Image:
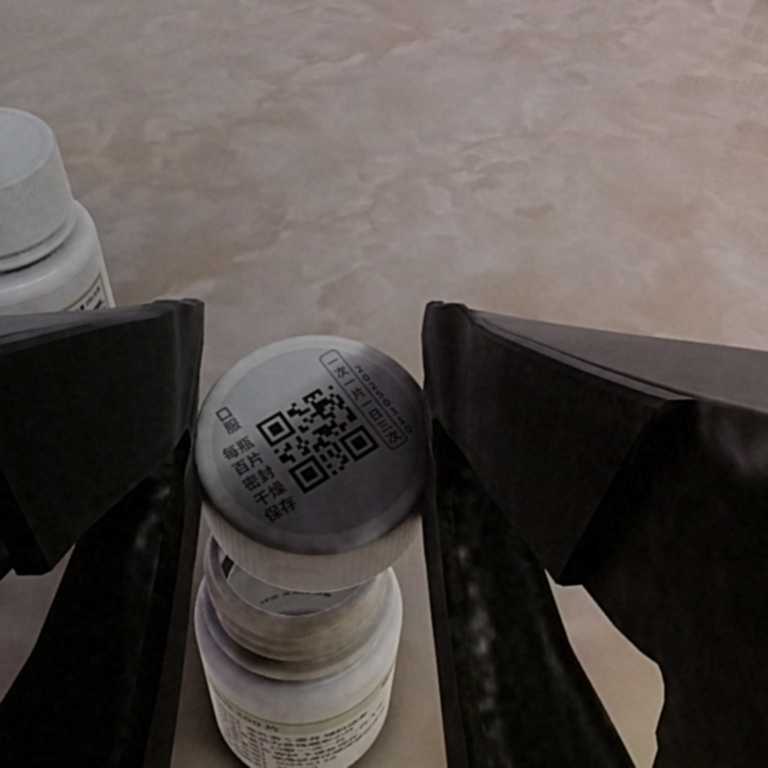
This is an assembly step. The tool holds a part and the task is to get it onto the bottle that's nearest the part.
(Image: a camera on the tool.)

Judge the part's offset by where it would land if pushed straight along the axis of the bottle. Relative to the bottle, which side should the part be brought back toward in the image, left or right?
Left

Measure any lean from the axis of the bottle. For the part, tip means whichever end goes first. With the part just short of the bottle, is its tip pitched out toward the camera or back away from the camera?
Back away from the camera

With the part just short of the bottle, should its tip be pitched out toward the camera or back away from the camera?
Out toward the camera

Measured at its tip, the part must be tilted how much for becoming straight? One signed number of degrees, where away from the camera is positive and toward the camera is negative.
-12°
